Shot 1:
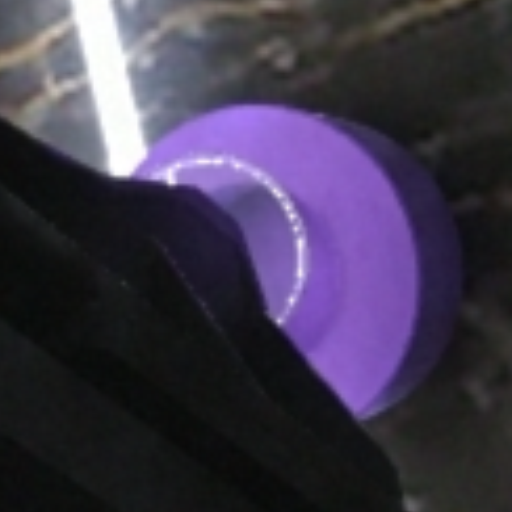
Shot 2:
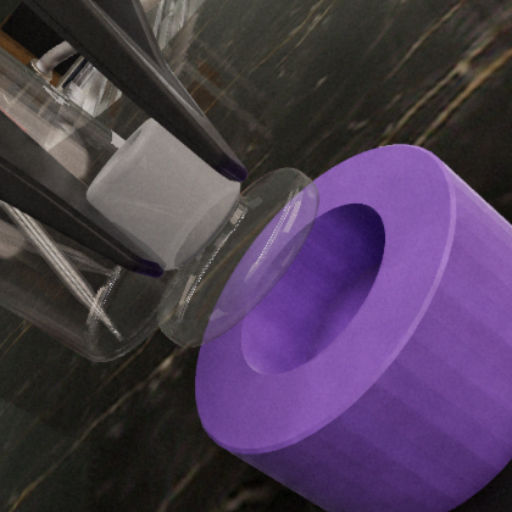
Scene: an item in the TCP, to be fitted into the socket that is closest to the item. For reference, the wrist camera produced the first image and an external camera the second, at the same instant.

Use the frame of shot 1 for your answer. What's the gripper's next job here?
Tilt the item's tail end 8° toward the top of the picture, pivoting on its leading end. Move the item 5.6 mm toward the bottom of the picture and 0.7 mm further from the camera. Then push it straight in.
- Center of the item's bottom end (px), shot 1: (213, 253)
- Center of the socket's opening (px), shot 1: (245, 279)
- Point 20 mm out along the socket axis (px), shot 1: (200, 285)
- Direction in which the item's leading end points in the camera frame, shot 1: [0.51, -0.19, 0.84]
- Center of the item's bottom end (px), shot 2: (248, 265)
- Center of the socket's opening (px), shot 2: (308, 285)
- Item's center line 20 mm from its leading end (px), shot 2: (165, 194)
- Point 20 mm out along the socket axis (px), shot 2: (232, 227)
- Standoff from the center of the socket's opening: 14.7 mm
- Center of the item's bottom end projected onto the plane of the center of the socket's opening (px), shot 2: (305, 307)
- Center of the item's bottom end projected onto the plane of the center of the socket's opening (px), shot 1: (246, 251)
